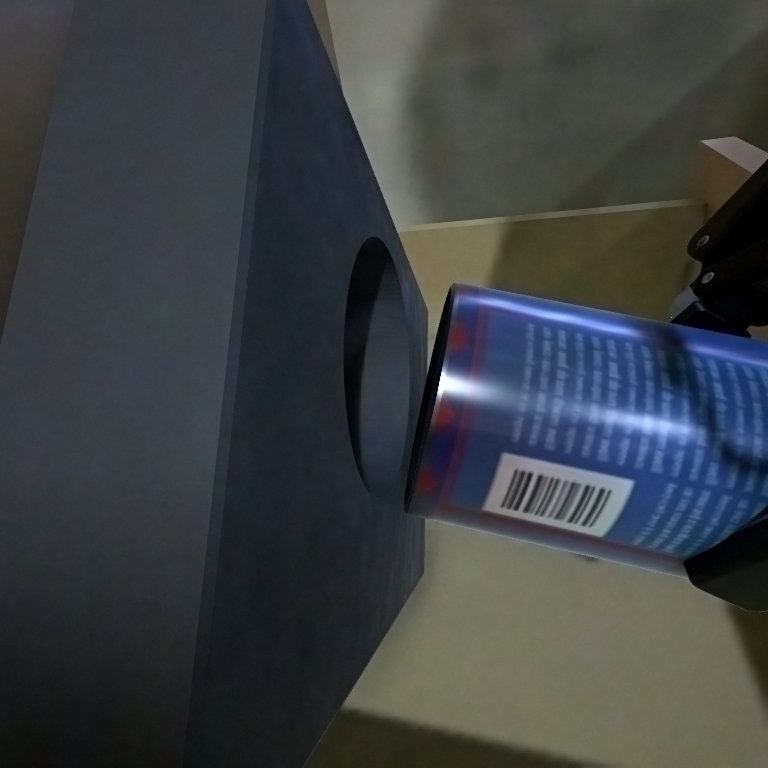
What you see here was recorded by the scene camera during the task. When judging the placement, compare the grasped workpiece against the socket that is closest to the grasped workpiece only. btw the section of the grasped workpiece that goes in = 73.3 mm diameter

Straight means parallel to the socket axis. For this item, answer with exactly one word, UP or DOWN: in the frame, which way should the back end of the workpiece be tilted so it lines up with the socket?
UP
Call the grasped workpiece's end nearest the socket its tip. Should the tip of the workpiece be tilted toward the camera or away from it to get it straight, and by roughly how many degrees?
Away from the camera, 10°
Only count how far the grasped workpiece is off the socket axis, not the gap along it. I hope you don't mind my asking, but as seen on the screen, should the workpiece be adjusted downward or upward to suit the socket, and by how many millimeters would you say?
Upward, 8.8 mm
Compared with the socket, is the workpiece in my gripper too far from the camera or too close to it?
It's too far from the camera.
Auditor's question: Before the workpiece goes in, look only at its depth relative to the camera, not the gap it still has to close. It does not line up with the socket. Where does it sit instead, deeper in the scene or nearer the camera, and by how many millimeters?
Deeper in the scene, 10.6 mm
